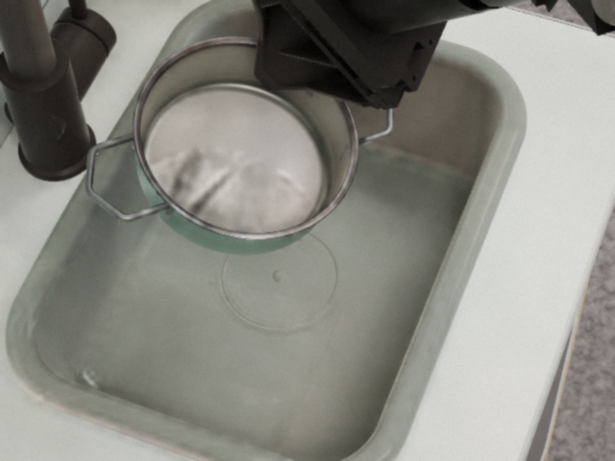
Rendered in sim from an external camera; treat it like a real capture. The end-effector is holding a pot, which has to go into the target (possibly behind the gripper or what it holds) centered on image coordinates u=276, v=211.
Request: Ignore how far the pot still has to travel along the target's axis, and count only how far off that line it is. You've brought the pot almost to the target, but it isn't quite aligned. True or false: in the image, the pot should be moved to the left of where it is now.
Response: False

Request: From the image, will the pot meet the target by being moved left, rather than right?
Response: No

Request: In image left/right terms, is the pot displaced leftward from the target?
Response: Yes

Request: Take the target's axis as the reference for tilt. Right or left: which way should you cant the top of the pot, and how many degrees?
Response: Left, 13.6 degrees

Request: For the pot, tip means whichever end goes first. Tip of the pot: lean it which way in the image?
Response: Right

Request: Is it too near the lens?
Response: No

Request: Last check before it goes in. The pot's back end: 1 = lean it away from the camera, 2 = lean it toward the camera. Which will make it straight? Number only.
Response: 1
